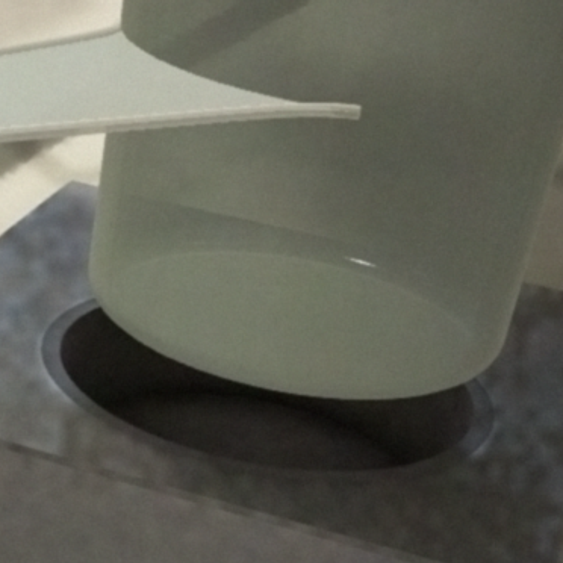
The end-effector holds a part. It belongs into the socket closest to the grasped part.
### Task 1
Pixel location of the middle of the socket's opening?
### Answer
[264, 372]

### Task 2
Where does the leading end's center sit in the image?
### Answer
[288, 318]

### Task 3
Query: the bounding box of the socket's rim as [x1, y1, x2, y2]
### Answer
[61, 292, 474, 470]

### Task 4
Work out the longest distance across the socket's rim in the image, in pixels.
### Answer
419 px

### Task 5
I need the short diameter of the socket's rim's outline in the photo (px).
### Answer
166 px

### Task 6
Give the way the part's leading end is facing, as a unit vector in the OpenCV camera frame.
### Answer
[-0.10, 0.87, 0.47]

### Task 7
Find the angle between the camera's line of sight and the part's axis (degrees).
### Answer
69°

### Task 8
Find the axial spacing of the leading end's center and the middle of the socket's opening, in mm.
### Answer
7.6 mm

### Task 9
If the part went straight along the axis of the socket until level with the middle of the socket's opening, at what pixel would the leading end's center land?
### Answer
[276, 380]

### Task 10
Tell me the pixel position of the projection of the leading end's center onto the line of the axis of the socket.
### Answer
[276, 310]

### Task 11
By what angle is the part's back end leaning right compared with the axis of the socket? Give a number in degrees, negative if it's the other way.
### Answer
0

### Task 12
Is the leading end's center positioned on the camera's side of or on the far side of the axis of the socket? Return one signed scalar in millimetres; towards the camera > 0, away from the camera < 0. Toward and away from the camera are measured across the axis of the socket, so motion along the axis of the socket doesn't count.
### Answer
1.7

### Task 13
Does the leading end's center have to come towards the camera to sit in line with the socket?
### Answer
no

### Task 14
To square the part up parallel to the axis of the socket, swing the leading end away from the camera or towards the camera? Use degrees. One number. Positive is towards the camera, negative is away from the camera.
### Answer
0

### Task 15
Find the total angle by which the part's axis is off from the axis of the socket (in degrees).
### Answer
1°
